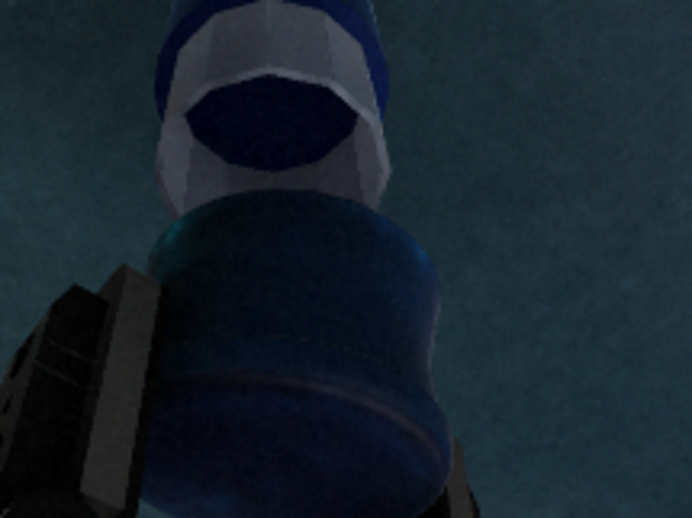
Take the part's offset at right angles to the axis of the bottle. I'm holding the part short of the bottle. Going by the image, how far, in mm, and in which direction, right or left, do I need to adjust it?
2.9 mm, left
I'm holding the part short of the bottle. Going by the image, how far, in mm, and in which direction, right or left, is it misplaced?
2.9 mm, right
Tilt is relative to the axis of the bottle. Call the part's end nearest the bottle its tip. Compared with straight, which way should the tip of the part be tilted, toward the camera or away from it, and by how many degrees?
Away from the camera, 8°
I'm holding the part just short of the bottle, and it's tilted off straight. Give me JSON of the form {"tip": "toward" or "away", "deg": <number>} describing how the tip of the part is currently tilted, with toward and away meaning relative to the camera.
{"tip": "toward", "deg": 8}
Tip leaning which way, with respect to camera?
Toward the camera.
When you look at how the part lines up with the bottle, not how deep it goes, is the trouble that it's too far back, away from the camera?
Yes
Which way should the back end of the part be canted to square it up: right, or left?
It should be canted right.
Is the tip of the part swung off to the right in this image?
Yes.
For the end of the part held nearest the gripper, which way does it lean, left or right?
left
